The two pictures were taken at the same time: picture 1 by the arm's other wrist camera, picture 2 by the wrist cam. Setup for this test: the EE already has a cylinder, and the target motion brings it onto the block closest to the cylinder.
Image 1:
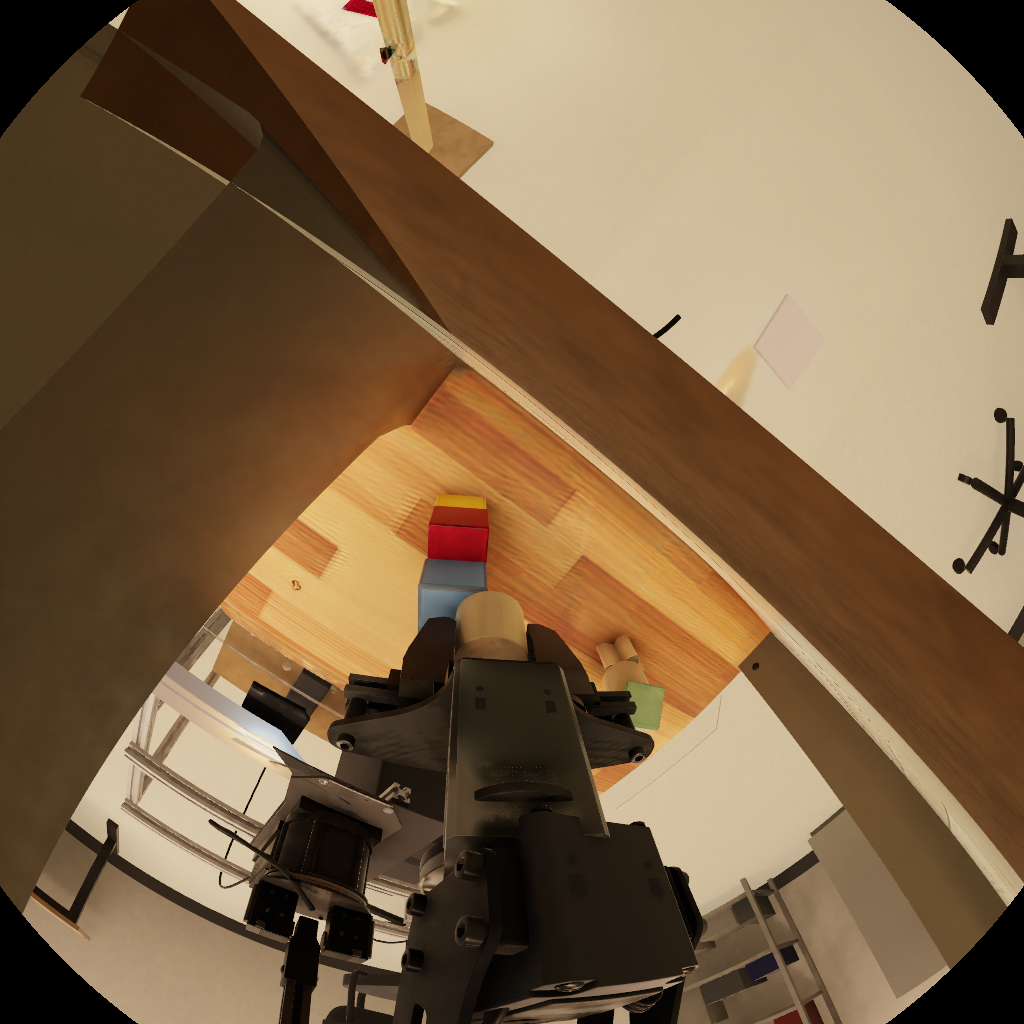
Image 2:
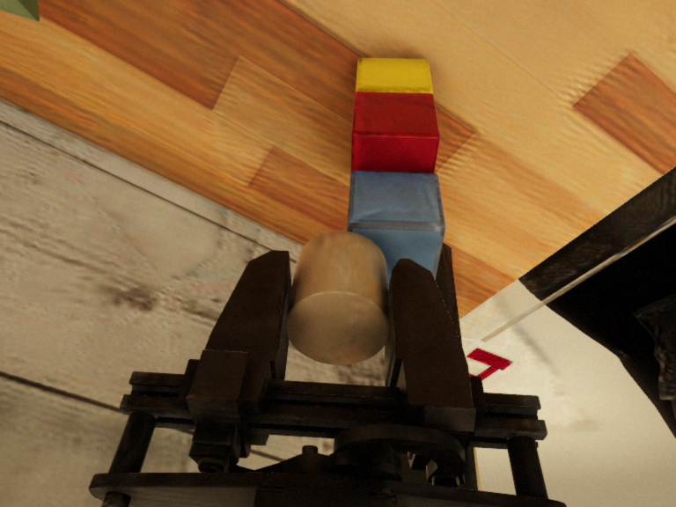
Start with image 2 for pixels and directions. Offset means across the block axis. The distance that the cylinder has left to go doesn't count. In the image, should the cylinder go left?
No
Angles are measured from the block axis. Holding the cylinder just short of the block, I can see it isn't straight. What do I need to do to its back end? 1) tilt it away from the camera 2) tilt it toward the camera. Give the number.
1
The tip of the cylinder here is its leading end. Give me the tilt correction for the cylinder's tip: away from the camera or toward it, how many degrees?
Toward the camera, 8°
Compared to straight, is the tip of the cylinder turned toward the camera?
No
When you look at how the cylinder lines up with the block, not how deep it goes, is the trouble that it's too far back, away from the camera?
Yes
